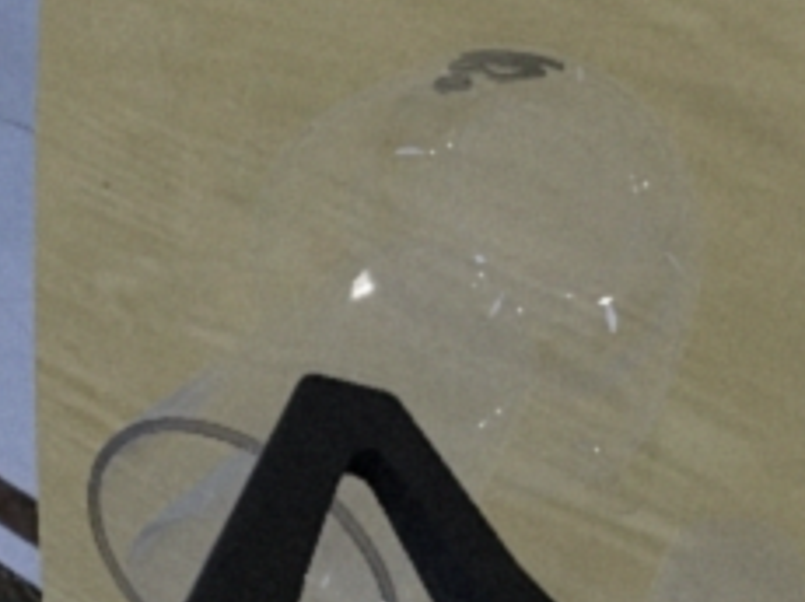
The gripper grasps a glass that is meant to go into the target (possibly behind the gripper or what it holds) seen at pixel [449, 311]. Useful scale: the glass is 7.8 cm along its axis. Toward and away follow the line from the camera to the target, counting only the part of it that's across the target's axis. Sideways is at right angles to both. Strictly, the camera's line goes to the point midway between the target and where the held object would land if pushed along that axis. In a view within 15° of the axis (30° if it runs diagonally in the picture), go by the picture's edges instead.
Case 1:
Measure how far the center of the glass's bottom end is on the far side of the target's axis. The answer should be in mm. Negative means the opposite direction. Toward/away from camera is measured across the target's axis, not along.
6.9
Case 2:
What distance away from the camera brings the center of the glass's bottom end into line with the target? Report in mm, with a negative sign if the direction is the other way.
-6.9
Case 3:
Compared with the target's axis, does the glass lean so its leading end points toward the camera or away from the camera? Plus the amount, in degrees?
away, 0.9°
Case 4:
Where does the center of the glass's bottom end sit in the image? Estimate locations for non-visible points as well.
(430, 339)
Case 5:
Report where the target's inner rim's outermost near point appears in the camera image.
(582, 150)
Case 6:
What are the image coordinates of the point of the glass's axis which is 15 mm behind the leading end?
(401, 374)
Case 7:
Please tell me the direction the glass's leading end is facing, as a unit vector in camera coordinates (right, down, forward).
[0.50, -0.50, 0.71]
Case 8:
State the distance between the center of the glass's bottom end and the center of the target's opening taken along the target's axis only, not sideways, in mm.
2.5 mm
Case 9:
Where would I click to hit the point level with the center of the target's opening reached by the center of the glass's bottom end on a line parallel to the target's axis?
(434, 334)
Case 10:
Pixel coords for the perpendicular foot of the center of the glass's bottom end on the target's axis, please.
(445, 316)
